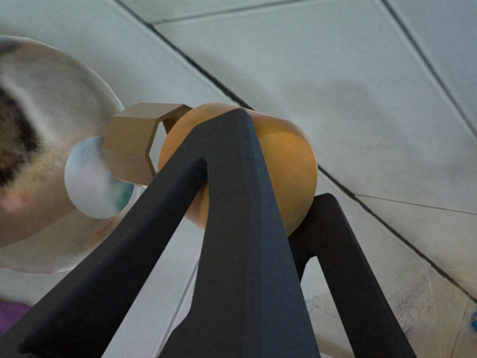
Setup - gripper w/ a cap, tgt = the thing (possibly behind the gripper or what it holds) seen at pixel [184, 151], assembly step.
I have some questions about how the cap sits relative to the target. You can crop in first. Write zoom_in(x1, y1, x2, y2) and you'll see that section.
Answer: zoom_in(90, 30, 340, 280)
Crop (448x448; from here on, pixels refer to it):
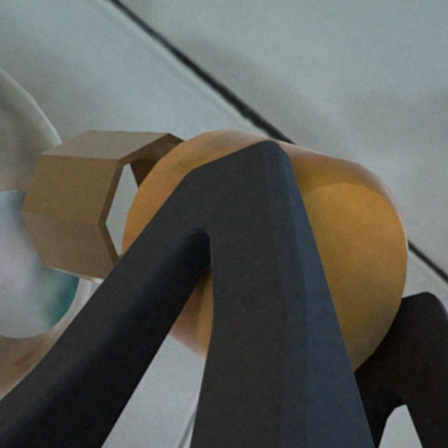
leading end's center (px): (218, 237)
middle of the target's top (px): (169, 218)
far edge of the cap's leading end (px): (300, 250)
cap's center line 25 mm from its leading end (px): (317, 287)
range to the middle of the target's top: 16.2 cm
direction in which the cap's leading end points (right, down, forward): [-0.57, -0.30, 0.76]
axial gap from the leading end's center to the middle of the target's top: 16.9 mm
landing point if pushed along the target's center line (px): (153, 227)
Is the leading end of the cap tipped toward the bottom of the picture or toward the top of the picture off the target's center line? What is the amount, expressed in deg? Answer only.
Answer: up, 11°
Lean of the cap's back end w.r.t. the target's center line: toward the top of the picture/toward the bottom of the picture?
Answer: down
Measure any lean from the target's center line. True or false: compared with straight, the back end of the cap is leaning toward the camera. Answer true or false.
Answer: true
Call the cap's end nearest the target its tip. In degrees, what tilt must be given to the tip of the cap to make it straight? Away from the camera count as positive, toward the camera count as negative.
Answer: -5°
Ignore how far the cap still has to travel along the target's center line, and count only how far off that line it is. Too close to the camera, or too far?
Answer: Too close.
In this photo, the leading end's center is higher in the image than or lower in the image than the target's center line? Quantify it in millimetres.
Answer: lower, 2.0 mm
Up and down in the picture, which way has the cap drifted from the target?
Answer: Down
